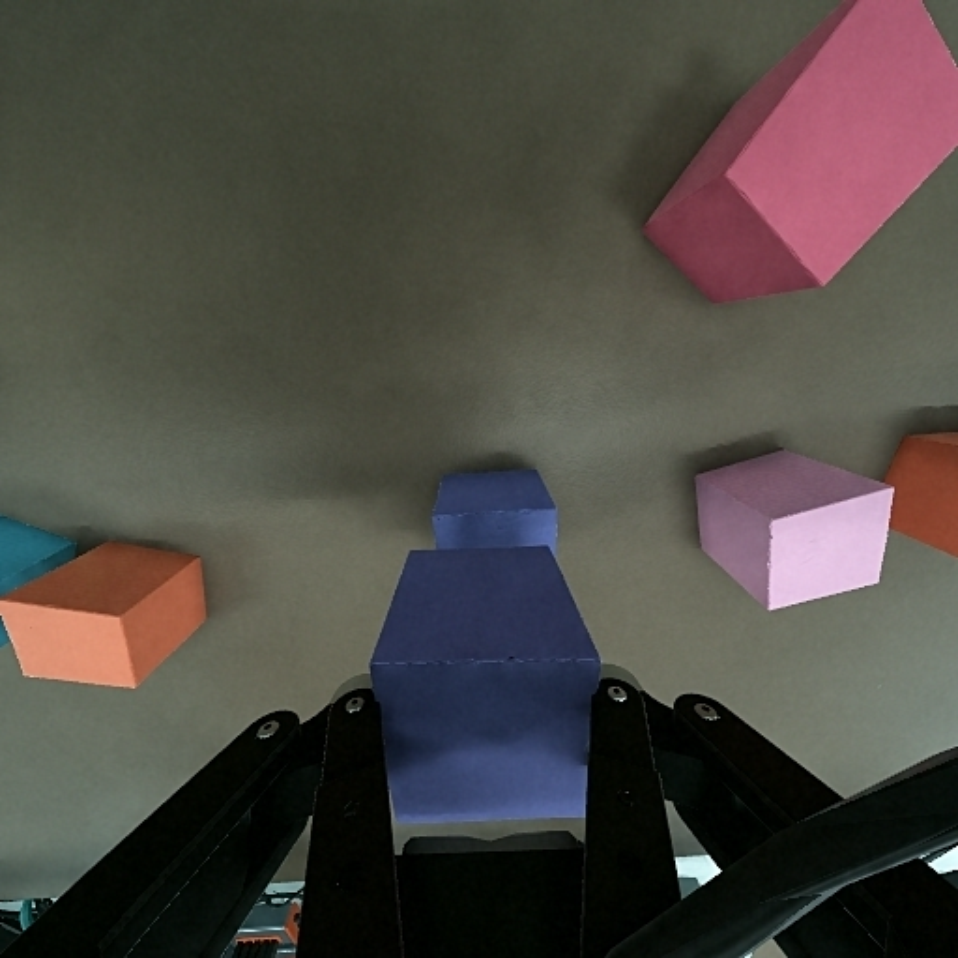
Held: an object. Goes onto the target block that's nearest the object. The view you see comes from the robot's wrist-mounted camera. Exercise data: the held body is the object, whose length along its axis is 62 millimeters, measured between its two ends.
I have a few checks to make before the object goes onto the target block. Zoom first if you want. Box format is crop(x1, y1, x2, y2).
crop(260, 420, 650, 810)
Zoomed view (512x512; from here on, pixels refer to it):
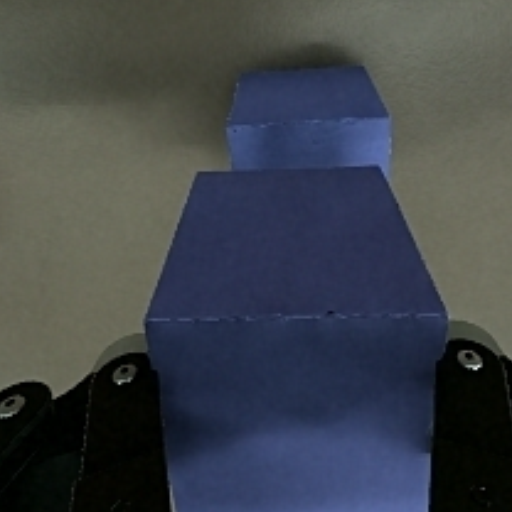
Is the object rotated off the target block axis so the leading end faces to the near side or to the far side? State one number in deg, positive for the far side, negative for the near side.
7
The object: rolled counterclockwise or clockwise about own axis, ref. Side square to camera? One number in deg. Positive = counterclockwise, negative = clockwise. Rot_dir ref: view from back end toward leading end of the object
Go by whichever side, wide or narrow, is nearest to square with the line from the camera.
1
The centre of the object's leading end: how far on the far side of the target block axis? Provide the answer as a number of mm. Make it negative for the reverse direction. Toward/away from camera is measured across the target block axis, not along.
3.5
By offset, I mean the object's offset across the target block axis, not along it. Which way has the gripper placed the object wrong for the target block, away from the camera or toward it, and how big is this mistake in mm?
Away from the camera, 3.5 mm.
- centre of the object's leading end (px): (292, 243)
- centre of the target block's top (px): (312, 190)
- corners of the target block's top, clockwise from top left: (225, 127), (392, 116), (388, 245), (242, 255)
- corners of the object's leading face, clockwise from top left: (195, 170), (379, 161), (378, 308), (212, 317)
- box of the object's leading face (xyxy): [195, 161, 379, 317]
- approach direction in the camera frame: [-0.02, -0.37, 0.93]
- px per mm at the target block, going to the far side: 2.1
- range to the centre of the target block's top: 17.3 cm
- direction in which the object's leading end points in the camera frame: [-0.02, -0.26, 0.97]
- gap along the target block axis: 23.9 mm
